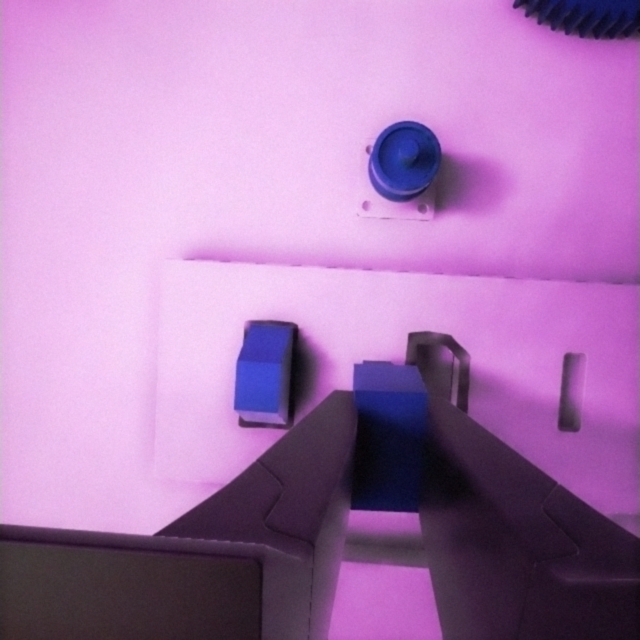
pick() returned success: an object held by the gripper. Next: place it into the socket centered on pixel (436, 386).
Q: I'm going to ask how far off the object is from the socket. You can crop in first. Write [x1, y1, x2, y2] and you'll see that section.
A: [240, 220, 520, 500]
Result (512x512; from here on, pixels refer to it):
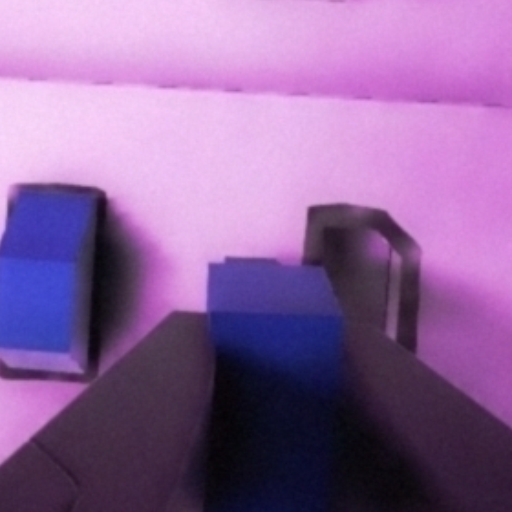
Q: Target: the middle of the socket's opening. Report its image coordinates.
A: (358, 304)
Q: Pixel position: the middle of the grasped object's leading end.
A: (255, 328)
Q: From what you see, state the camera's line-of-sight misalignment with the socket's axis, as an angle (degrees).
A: 13
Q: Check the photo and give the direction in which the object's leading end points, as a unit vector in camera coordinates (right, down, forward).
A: [0.04, -0.20, 0.98]
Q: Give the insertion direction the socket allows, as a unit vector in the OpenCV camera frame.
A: [0.06, -0.07, 1.00]
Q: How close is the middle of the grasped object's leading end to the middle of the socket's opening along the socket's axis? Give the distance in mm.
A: Can't tell exactly when looking along the axis: about 0 to 13 mm. A side view would settle it.
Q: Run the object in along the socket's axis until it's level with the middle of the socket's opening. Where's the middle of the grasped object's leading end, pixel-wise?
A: (253, 315)
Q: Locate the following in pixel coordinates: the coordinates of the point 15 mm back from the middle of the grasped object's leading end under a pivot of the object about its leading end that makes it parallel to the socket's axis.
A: (260, 359)
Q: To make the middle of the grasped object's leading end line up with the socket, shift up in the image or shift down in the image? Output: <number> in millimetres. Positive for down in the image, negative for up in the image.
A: -1.5
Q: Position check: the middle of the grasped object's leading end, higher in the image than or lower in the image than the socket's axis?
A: Lower
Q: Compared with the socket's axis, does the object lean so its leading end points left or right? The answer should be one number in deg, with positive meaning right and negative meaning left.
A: -1
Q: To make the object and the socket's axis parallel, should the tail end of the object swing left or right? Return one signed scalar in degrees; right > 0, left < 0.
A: -1
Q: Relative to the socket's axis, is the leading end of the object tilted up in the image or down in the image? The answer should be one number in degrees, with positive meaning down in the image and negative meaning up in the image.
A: -7
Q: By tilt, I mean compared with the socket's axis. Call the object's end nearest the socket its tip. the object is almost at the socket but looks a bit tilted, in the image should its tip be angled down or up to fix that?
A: its tip should be angled down.
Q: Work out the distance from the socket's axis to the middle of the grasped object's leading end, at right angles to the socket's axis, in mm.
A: 12.5
